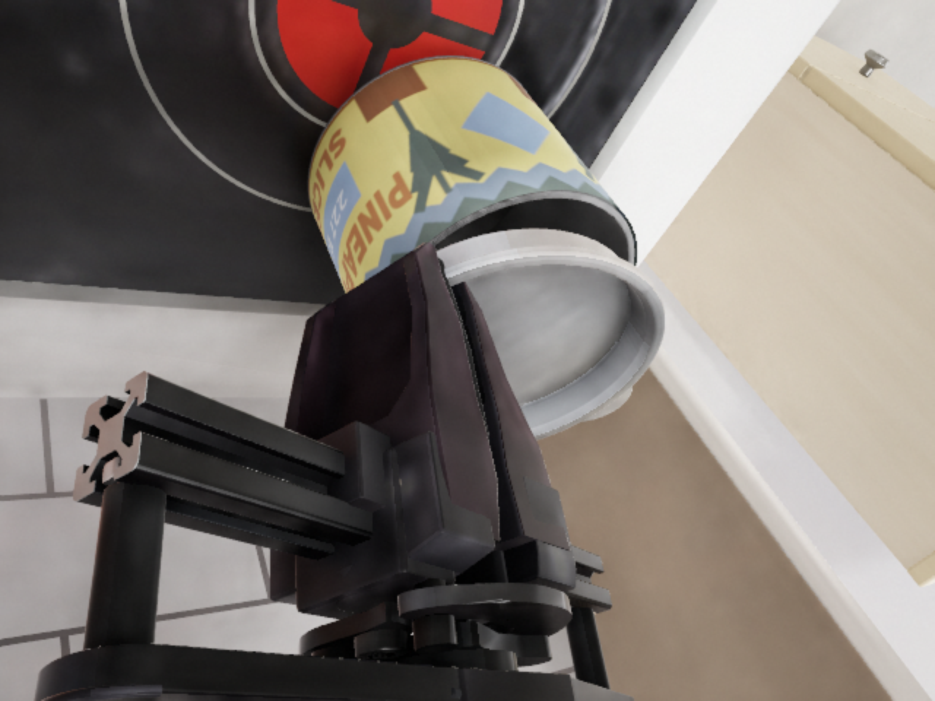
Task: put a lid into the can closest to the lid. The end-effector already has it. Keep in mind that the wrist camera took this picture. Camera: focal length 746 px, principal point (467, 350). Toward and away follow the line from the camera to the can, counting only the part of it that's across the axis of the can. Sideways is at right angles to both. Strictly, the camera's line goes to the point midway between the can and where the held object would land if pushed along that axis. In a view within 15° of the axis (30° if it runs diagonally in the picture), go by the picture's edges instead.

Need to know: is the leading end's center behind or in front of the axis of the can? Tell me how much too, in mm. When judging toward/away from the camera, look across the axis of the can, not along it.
in front, 7.1 mm
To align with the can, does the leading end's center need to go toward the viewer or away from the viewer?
away
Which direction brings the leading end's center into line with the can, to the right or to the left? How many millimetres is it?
right, 4.7 mm
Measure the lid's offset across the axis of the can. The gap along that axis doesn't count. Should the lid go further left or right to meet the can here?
right
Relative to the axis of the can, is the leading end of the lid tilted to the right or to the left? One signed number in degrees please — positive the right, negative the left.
10
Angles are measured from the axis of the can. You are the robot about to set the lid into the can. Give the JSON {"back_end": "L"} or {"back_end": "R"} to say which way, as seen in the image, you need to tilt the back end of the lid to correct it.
{"back_end": "R"}
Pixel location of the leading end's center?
(496, 332)
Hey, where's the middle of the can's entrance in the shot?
(509, 309)
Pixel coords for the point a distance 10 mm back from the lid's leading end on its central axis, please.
(508, 371)
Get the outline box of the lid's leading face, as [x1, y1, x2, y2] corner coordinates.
[354, 228, 633, 410]
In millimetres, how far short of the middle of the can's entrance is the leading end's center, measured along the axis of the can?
8.8 mm
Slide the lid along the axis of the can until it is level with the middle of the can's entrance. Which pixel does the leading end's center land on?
(479, 302)
